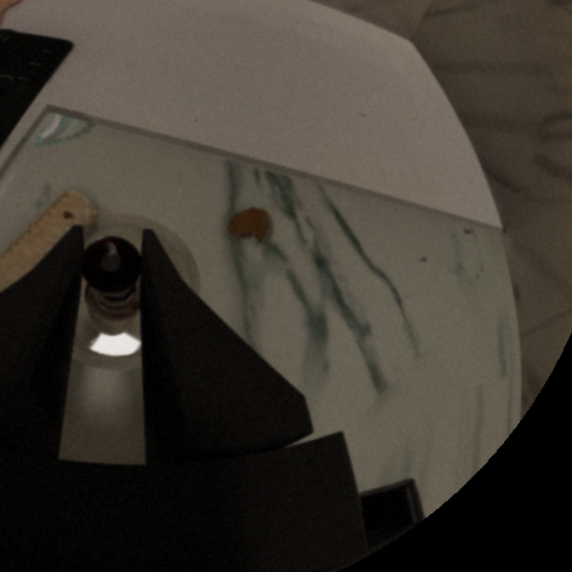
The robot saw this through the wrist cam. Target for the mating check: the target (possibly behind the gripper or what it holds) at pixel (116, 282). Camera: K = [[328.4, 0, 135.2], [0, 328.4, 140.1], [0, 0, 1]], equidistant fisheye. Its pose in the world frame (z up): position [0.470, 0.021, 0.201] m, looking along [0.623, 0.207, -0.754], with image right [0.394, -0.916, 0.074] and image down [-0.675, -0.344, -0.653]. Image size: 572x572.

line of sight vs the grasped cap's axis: 7°

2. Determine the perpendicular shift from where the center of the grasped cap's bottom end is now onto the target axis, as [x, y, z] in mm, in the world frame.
[-3.0, -3.2, 0.0]
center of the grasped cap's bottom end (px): [111, 269]
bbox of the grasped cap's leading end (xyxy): [84, 243, 139, 295]
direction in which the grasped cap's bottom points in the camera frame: [-0.05, 0.50, 0.87]
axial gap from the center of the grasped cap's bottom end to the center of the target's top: 4.1 mm

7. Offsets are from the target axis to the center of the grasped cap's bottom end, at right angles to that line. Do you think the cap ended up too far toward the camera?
No

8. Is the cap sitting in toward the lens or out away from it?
out

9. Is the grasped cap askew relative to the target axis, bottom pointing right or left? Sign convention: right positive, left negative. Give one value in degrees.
1

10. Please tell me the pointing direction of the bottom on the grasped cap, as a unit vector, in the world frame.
[0.19, 0.05, -0.98]
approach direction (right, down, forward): [-0.07, 0.65, 0.75]

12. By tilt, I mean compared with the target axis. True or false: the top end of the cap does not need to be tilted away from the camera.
False
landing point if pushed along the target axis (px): [111, 272]
